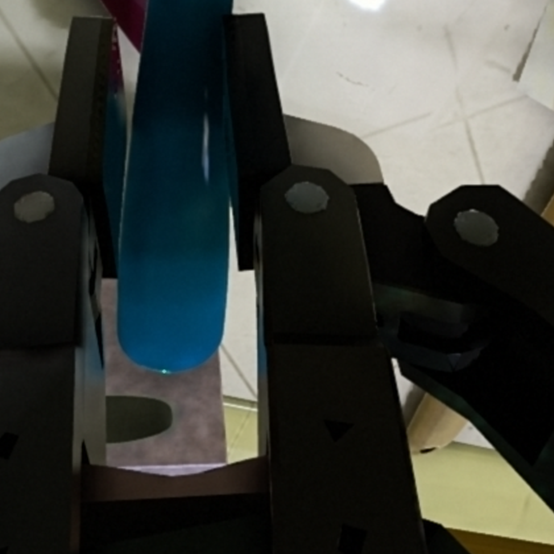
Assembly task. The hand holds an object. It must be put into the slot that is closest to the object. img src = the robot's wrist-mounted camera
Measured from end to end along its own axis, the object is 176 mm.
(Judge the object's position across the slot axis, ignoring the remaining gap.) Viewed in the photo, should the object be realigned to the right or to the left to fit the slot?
Left

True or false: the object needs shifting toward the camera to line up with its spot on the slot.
True

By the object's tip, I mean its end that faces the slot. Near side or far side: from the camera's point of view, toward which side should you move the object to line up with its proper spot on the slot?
Near side

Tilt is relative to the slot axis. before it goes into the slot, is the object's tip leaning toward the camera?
yes
